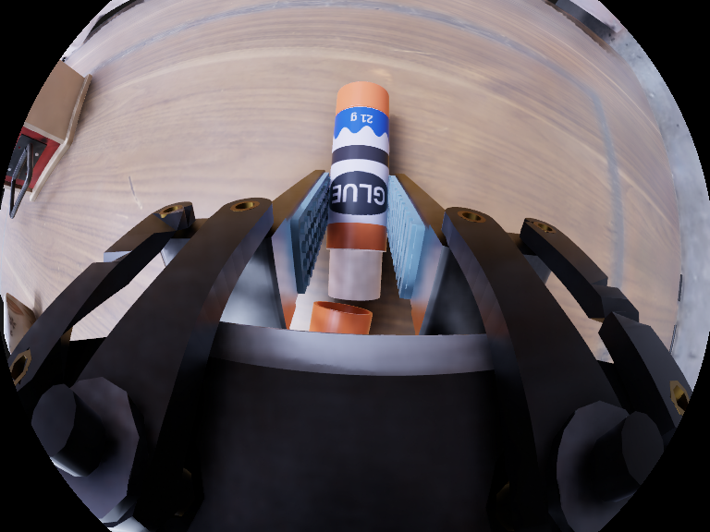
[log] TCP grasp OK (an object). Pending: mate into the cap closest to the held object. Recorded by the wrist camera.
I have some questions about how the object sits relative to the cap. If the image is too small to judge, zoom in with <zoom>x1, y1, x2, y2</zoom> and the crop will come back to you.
<zoom>220, 100, 460, 340</zoom>
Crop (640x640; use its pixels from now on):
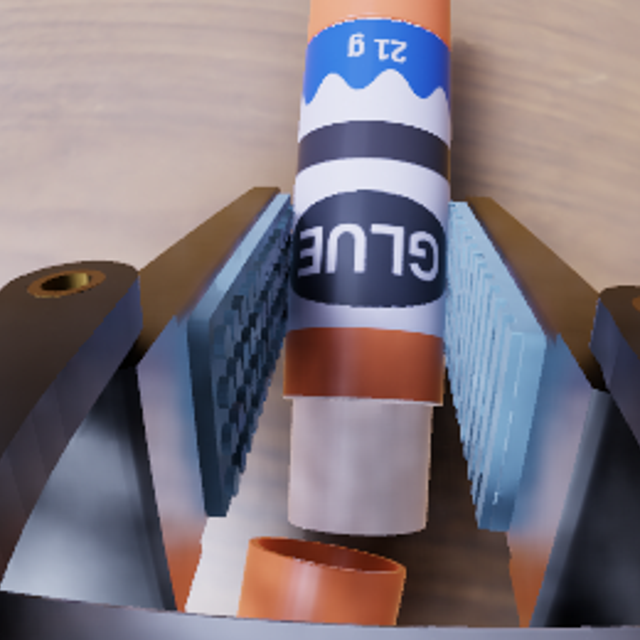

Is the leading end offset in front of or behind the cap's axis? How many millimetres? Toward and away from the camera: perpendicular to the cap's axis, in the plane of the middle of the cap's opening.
Can't tell exactly from this view: probably between 7 mm in front and 5 mm behind. A closer look or another angle would help.

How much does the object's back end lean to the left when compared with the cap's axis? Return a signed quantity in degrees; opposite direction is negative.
+8.1

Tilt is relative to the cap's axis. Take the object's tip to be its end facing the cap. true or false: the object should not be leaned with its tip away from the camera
true

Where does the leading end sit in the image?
(357, 522)

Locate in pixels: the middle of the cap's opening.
(328, 554)

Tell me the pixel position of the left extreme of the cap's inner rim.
(257, 540)

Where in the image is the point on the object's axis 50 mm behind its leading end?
(370, 224)

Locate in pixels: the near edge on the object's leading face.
(356, 535)

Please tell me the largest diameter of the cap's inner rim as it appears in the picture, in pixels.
143 px

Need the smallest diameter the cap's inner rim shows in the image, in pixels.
20 px

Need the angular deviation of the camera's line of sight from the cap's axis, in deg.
82.0°

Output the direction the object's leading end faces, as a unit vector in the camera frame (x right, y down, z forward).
[-0.05, 1.00, 0.05]

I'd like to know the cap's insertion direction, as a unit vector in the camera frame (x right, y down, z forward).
[-0.19, 0.98, -0.03]

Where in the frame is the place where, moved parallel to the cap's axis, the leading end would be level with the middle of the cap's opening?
(350, 556)

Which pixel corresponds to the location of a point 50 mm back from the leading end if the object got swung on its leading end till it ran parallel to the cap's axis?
(410, 236)
